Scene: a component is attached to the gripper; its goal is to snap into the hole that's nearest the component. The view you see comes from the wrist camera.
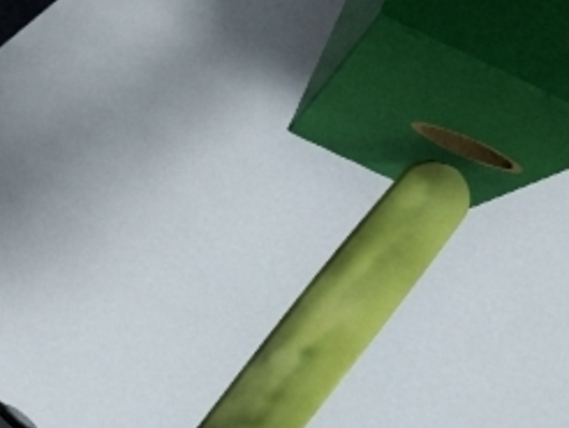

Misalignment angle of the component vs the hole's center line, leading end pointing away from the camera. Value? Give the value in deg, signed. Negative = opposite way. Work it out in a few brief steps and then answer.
If it were straight, the component would be seen about 74° from end-on
It's seen about 70° from end-on
Its rear end leans 74 - 70 = 4° closer to the camera, so its leading end points farther from the camera
Answer: 4
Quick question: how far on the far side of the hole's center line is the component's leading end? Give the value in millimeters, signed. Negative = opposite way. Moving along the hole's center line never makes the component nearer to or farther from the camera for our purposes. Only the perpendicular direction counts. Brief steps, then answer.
Leading end at [450, 173], hole at [466, 147]
Gap along the axis ≈ 2.9 mm
Pushed straight in, it lands at [457, 157]
Its miss has a component of 12.8 px farther from the camera
Scale that way ≈ 1.86 px/mm
Offset = 12.8 / 1.86 = 6.9 mm
Answer: 6.9
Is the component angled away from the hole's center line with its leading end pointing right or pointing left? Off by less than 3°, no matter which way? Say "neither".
right
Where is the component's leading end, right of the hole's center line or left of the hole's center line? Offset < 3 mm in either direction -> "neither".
neither
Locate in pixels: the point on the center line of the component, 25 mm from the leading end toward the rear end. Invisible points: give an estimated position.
[359, 289]
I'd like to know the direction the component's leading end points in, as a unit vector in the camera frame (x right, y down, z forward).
[0.62, -0.78, 0.07]
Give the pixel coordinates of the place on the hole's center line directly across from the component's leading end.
[458, 163]
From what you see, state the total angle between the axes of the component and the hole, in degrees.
14
